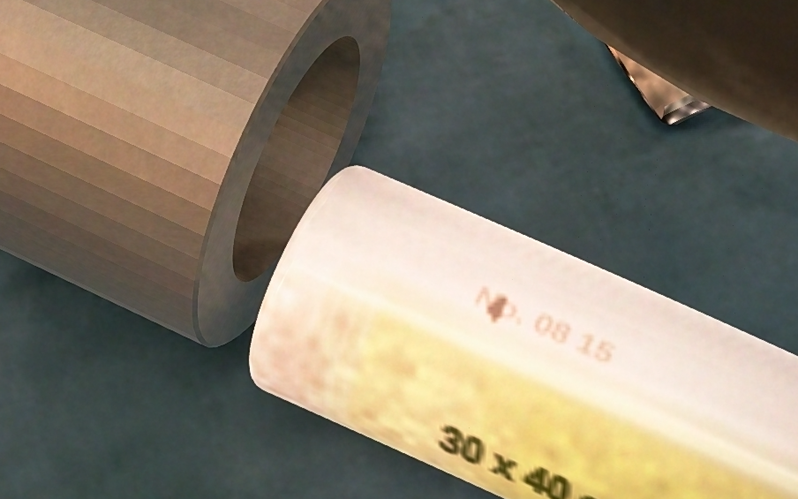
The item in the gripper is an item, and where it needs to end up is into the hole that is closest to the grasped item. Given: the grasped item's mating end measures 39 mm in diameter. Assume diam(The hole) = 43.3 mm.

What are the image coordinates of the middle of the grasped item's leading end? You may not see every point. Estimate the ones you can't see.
(301, 272)
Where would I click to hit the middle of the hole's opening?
(297, 159)
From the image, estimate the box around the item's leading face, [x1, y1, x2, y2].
[244, 162, 355, 382]
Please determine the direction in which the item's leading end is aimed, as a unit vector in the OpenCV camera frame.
[-0.89, -0.40, 0.20]
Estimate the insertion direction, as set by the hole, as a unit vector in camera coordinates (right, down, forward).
[-0.89, -0.41, 0.22]
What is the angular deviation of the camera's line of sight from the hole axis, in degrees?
75.1 deg
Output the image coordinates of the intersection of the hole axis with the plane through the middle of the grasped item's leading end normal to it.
(354, 185)
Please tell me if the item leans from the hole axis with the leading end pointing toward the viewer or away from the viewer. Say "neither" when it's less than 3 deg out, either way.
neither
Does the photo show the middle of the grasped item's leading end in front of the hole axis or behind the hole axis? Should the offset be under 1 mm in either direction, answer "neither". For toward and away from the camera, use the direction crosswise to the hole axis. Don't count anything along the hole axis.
In front
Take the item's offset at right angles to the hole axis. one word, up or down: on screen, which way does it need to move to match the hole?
up
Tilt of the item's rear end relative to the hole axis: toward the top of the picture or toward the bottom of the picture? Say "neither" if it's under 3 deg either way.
neither
